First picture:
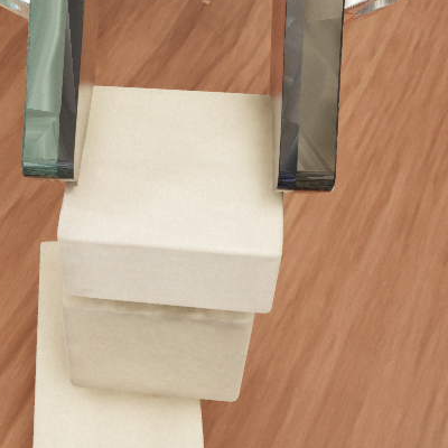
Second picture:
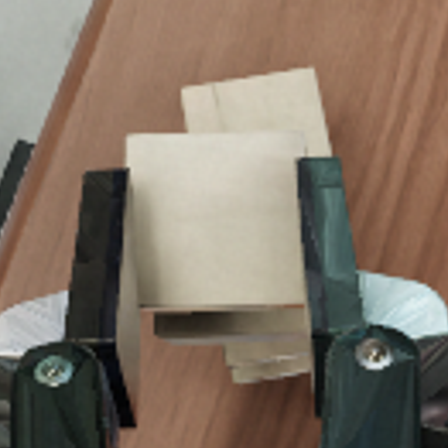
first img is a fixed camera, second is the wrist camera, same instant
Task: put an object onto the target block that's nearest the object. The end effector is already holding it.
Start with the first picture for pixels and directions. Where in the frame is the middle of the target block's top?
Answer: [162, 229]

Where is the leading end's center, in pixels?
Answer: [173, 225]

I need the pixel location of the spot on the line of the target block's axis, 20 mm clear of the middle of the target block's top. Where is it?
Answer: [163, 147]

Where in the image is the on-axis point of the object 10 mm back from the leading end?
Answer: [174, 183]

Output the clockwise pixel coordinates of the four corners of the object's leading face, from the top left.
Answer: [88, 147], [275, 160], [271, 316], [61, 297]

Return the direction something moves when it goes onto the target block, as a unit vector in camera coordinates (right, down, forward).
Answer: [0.10, 0.60, 0.80]

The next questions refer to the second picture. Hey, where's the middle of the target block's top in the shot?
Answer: [233, 251]

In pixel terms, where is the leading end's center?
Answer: [221, 229]

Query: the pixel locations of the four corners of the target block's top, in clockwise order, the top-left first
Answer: [149, 172], [311, 165], [321, 331], [153, 338]

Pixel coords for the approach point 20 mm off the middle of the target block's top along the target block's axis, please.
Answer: [229, 236]

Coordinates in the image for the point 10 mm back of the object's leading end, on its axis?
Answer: [218, 221]

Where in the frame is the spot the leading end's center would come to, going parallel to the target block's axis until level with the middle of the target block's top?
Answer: [223, 233]

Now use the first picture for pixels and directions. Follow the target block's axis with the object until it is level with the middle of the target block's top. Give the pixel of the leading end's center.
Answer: [172, 248]

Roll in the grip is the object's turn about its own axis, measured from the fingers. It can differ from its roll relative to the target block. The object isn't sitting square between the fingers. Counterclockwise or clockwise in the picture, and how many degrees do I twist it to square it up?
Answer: Counterclockwise, 2°

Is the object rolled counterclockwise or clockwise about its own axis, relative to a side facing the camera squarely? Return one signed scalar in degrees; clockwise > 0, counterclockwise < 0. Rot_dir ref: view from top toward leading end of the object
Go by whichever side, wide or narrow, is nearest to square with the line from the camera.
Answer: 3

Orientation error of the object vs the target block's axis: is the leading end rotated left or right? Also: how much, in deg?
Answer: 0°

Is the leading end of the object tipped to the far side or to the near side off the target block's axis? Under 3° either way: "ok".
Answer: ok

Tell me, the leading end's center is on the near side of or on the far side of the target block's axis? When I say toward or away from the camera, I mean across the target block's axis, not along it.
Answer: near side

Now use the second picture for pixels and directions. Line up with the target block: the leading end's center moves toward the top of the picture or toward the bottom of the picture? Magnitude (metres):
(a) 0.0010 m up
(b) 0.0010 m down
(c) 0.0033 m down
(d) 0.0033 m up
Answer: c

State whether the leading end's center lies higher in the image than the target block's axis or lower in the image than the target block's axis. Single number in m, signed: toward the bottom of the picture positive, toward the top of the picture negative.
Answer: -0.0033

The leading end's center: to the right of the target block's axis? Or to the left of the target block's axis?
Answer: left

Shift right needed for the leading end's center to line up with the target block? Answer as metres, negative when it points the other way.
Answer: 0.0019
